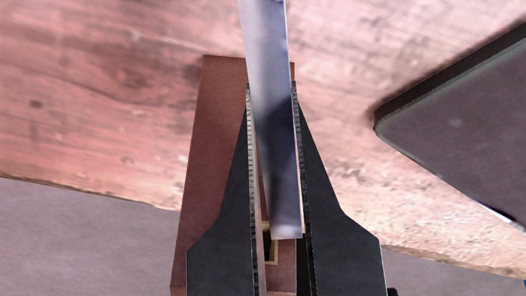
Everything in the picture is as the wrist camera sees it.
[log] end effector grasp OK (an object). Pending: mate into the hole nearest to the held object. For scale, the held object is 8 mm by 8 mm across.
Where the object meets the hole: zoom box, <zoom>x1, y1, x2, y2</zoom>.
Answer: <zoom>190, 90, 370, 270</zoom>
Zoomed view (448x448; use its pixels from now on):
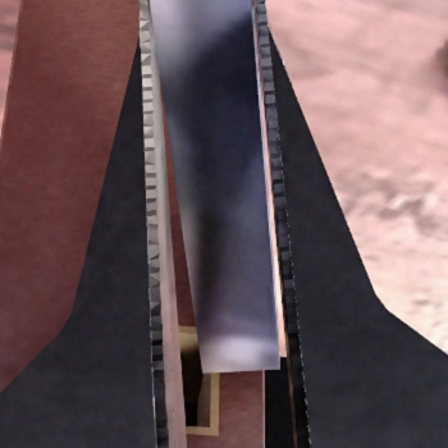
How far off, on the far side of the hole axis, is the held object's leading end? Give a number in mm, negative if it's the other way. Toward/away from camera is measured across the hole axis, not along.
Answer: 1.9
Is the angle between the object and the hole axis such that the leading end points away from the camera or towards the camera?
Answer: towards
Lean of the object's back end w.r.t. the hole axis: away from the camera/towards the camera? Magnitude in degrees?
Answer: 8° away
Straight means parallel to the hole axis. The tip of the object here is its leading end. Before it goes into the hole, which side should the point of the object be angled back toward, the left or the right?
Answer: It should be angled back toward the left.
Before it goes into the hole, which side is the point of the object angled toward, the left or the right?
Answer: It's angled toward the right.
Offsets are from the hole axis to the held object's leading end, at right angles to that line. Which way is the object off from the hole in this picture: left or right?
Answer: right
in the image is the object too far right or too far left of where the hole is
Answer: too far right
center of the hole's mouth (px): (159, 376)
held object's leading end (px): (240, 341)
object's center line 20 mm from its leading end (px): (226, 205)
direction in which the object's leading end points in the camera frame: [0.10, 0.74, 0.67]
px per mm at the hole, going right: 9.2
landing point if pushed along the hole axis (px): (232, 376)
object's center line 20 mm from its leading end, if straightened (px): (267, 234)
